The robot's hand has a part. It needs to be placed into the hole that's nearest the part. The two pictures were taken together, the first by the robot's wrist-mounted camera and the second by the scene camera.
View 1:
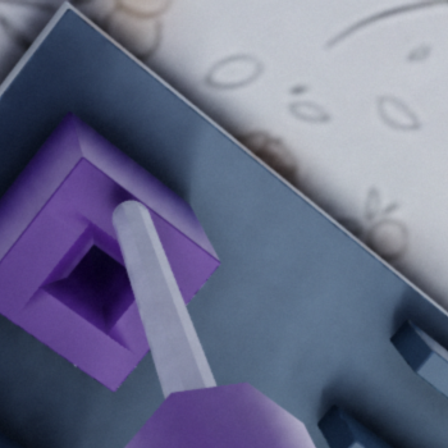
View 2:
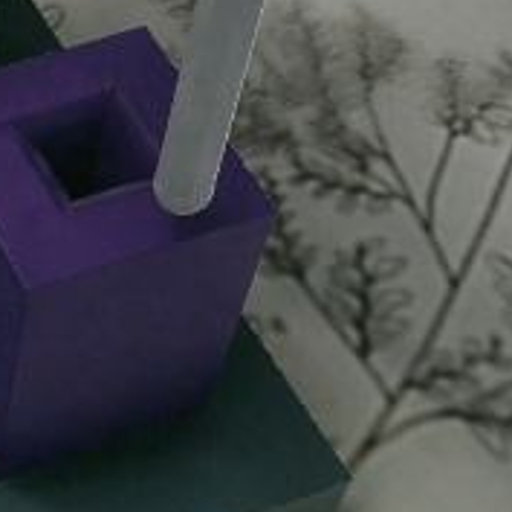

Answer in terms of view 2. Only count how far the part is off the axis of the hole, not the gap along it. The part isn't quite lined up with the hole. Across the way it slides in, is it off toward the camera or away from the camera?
toward
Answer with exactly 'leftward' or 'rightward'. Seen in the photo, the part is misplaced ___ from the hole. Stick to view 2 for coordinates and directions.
rightward
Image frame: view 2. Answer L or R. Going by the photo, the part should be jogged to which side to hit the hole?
L
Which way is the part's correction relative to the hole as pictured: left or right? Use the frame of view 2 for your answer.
Left
